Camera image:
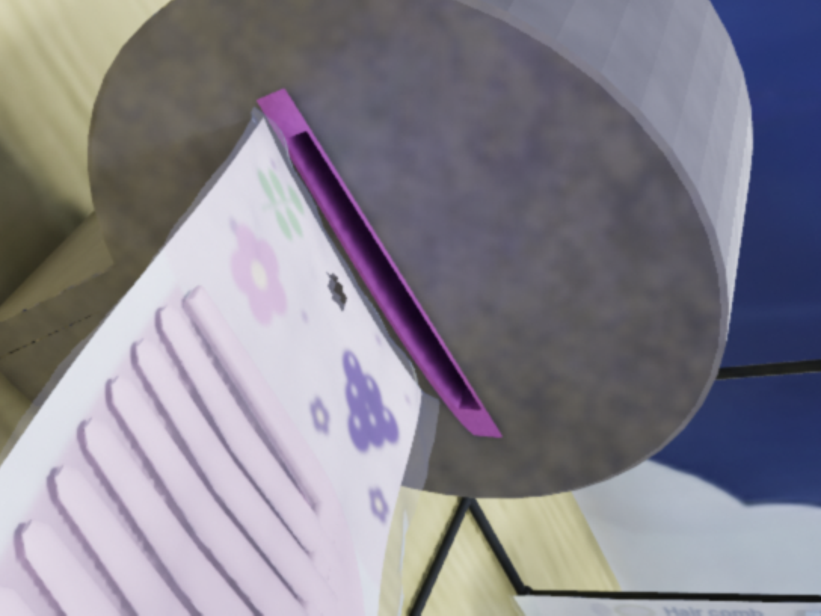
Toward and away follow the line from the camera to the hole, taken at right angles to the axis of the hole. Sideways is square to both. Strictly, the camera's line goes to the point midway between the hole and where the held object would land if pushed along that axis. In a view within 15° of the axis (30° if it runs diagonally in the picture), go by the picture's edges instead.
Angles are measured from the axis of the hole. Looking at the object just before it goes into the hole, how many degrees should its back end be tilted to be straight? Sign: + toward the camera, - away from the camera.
-18.6°

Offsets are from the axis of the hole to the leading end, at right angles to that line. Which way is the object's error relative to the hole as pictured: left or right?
Left

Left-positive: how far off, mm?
7.7 mm

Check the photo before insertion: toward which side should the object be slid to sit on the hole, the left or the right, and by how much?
The right, 7.7 mm

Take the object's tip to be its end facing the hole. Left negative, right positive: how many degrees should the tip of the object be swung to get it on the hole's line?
7.2°

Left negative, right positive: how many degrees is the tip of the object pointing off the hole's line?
-7.2°

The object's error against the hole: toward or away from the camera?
Toward
